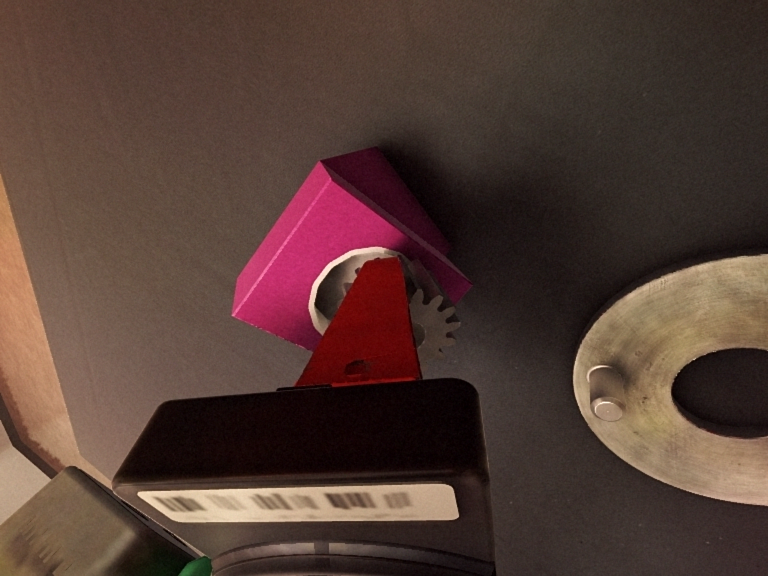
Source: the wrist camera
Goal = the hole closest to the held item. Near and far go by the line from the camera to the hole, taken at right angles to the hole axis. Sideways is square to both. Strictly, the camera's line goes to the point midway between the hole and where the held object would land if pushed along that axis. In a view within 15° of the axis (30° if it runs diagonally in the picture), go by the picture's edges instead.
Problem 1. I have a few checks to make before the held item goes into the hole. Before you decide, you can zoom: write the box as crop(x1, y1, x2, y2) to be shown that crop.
crop(260, 190, 490, 420)
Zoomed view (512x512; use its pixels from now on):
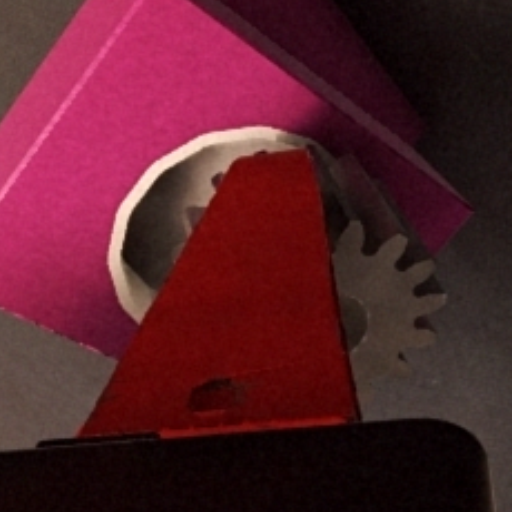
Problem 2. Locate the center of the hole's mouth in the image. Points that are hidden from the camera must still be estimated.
(241, 248)
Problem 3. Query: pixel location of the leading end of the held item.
(284, 243)
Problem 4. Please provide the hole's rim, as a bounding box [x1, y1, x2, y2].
[121, 139, 353, 345]
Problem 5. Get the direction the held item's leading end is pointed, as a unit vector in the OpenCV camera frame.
[-0.25, -0.54, 0.80]
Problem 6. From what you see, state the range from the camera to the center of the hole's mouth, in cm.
15.8 cm
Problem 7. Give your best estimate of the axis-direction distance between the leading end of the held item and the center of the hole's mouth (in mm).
4.6 mm
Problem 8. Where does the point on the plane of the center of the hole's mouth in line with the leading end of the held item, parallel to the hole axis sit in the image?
(278, 231)
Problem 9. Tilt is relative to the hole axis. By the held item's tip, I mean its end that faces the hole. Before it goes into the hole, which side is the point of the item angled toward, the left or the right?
It's angled toward the right.
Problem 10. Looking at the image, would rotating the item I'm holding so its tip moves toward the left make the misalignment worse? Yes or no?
No
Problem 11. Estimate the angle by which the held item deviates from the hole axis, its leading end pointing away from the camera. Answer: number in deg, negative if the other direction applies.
-4
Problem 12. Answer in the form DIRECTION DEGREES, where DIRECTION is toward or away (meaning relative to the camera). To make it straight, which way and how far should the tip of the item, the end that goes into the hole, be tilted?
away 4
